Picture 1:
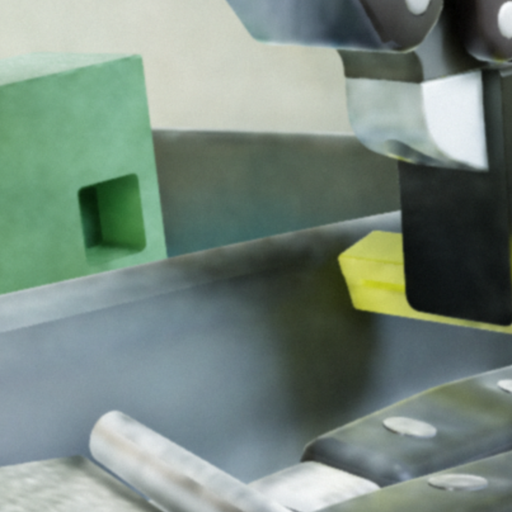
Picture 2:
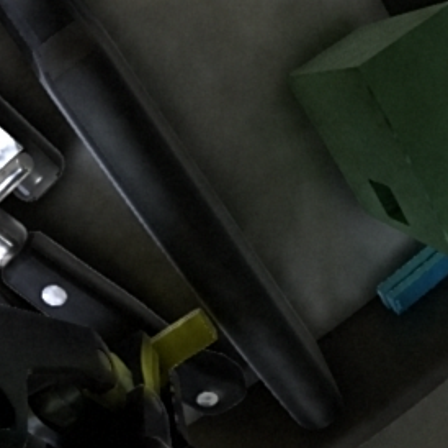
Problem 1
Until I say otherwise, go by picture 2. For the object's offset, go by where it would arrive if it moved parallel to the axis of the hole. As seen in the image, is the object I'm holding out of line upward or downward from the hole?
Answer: upward
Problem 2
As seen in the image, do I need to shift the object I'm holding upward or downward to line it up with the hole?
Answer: downward
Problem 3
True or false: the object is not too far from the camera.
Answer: False
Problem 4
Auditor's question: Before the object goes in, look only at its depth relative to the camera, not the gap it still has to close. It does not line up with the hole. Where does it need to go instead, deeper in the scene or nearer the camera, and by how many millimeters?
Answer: Nearer the camera, 2.6 mm
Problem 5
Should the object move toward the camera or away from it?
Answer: toward
